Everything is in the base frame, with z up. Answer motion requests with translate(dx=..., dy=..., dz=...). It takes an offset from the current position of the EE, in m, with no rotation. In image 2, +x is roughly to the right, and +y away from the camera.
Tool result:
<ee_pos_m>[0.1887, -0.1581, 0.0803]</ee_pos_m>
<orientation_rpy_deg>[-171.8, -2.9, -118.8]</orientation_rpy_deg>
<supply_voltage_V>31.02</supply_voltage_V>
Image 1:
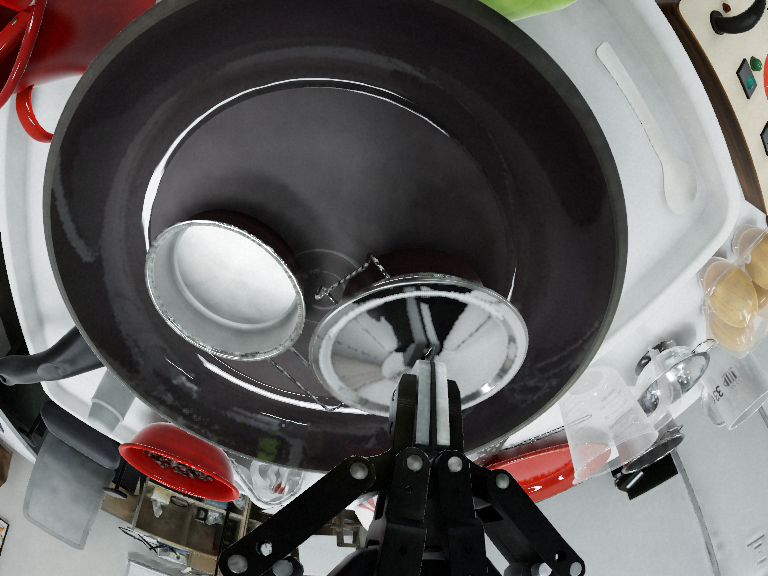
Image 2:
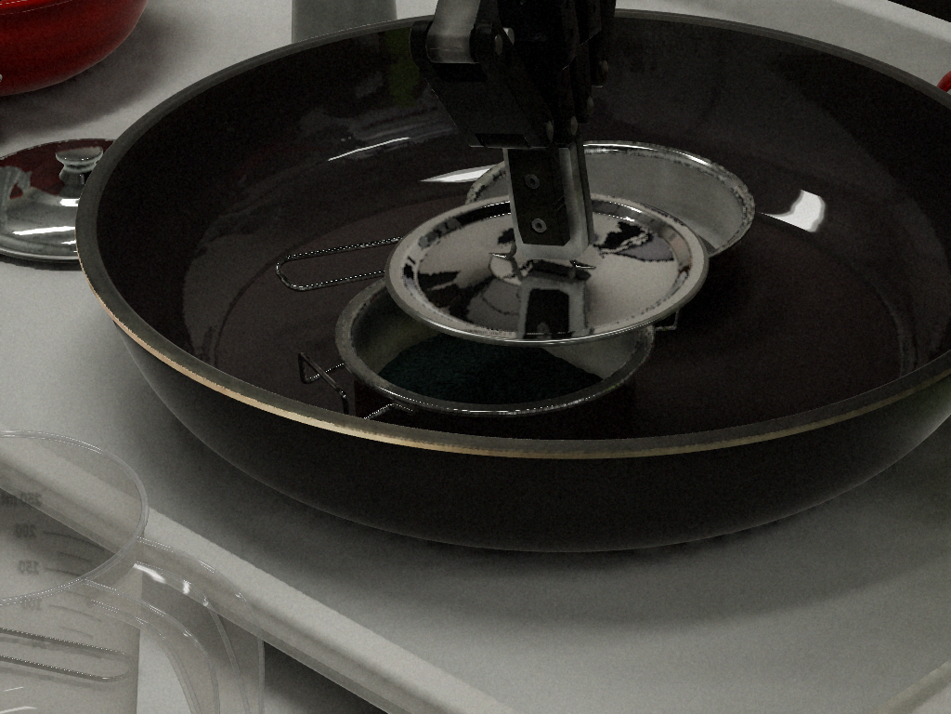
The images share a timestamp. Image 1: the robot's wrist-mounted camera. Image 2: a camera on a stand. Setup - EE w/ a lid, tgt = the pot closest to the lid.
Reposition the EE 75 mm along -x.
translate(dx=-0.0750, dy=0.0000, dz=0.0000)
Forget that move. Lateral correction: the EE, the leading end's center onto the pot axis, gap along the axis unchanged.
translate(dx=-0.0158, dy=0.0026, dz=0.0000)
